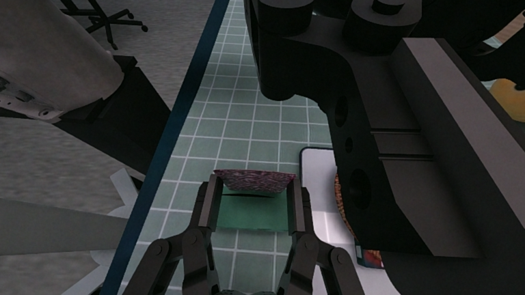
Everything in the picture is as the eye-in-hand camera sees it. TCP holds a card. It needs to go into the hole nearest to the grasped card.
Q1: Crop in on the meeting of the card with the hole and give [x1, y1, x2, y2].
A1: [190, 110, 320, 240]
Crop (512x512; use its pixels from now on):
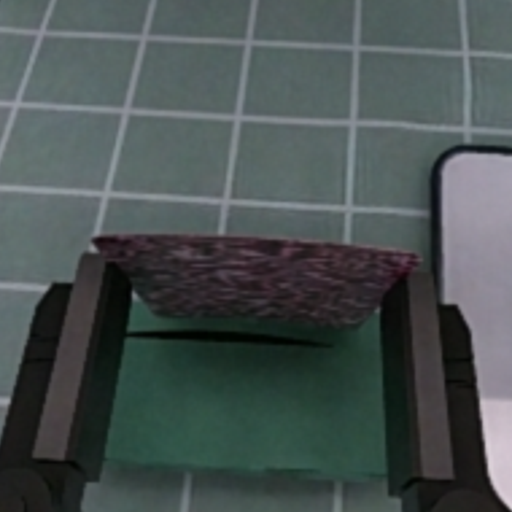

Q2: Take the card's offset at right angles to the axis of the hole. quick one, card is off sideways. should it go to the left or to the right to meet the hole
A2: to the left

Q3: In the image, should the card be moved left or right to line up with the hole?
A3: Left

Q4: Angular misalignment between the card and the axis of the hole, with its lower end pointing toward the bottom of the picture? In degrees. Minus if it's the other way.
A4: -6

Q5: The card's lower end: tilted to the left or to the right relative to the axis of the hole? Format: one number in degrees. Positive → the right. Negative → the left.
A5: -3

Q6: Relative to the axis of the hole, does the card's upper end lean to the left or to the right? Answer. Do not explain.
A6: Right

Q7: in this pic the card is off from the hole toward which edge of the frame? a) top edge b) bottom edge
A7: a

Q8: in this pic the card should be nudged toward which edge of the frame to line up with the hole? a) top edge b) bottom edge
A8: b
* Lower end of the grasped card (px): (257, 321)
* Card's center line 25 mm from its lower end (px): (257, 306)
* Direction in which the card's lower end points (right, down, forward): [-0.04, 0.39, 0.92]
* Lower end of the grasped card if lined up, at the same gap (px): (214, 332)
